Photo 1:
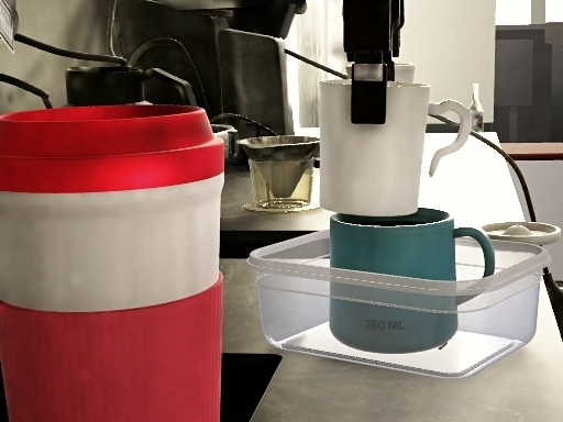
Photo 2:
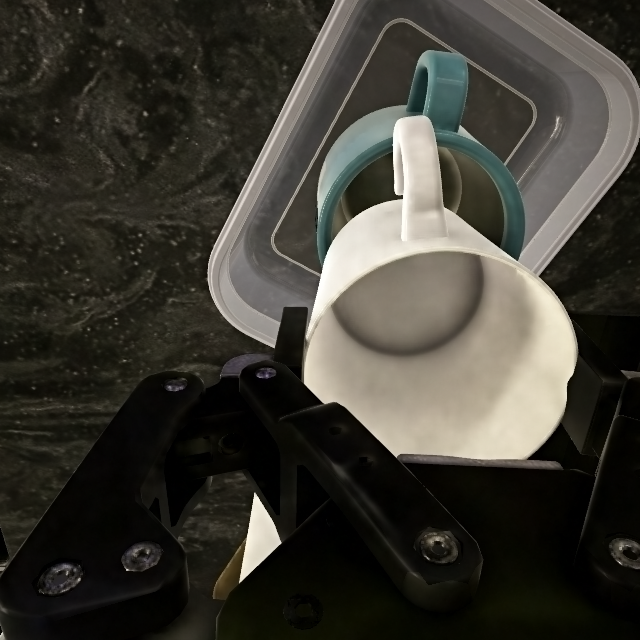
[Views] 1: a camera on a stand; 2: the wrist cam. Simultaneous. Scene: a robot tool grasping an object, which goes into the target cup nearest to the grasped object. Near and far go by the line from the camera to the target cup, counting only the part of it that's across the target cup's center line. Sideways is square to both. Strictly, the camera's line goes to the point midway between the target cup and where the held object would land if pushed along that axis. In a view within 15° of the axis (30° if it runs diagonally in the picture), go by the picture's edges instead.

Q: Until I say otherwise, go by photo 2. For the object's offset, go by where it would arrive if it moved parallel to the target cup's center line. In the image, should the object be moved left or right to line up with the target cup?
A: Right
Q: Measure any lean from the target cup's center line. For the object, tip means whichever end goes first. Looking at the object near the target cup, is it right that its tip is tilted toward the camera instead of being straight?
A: No
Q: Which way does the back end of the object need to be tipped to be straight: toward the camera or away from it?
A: The back end needs to be tipped away from the camera.
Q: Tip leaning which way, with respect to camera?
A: Away from the camera.
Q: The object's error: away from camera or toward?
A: Away from the camera.
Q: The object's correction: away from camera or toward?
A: Toward the camera.
